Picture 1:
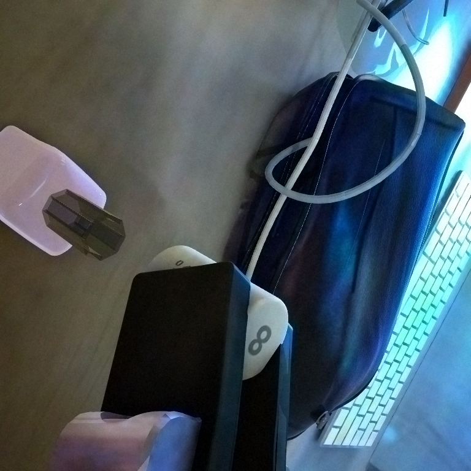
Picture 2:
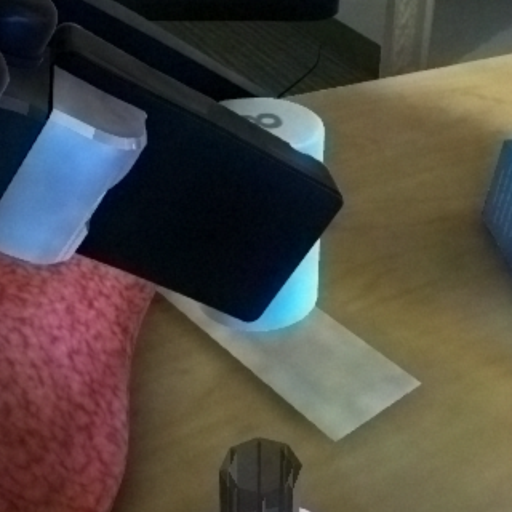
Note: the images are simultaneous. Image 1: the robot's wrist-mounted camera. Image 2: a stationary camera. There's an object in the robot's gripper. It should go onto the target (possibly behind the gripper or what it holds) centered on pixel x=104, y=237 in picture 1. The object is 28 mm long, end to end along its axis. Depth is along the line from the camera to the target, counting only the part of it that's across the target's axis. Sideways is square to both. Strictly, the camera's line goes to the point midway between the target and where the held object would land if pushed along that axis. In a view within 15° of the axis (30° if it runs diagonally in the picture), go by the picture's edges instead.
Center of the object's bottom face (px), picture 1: (171, 282)
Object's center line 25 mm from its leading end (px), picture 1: (250, 334)
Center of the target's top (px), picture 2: (260, 467)
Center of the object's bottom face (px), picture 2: (256, 293)
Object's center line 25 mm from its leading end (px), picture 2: (257, 139)
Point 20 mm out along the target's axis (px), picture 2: (260, 376)
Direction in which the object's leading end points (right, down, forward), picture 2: [-0.06, 0.84, 0.54]
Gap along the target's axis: 33.3 mm
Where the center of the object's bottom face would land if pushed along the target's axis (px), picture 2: (256, 452)
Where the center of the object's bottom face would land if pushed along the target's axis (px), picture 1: (96, 231)

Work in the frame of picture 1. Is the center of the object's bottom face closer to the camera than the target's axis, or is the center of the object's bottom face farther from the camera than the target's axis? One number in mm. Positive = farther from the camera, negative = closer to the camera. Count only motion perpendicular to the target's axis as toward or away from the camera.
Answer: -3.3

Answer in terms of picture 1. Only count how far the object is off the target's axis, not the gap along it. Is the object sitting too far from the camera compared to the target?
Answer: No
